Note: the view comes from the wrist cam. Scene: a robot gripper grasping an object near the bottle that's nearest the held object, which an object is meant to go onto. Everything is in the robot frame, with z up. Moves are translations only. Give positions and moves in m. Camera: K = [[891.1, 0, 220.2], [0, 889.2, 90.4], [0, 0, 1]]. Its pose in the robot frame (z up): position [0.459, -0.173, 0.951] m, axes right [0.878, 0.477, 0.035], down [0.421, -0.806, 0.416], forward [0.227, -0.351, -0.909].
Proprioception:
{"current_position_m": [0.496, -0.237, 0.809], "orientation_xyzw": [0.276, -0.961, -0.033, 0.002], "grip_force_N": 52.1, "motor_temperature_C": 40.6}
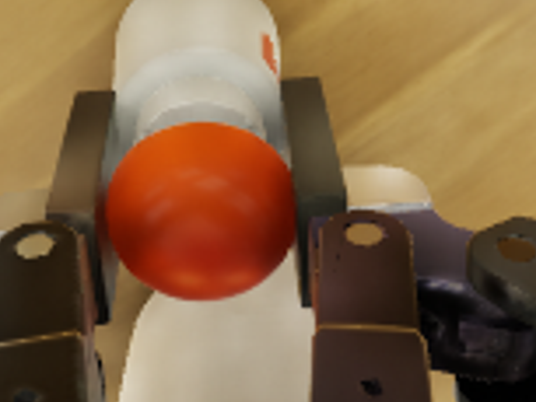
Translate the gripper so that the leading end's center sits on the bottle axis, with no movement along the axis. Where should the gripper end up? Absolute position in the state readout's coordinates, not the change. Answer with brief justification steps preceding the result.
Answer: Now at [0.496, -0.237, 0.809]
Move by [-0.002, 0.003, 0.000]
x: 0.496 - 0.002 = 0.494
y: -0.237 + 0.003 = -0.234
z: 0.809 + 0.000 = 0.809
=> [0.494, -0.234, 0.809]

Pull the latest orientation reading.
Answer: [0.276, -0.961, -0.033, 0.002]
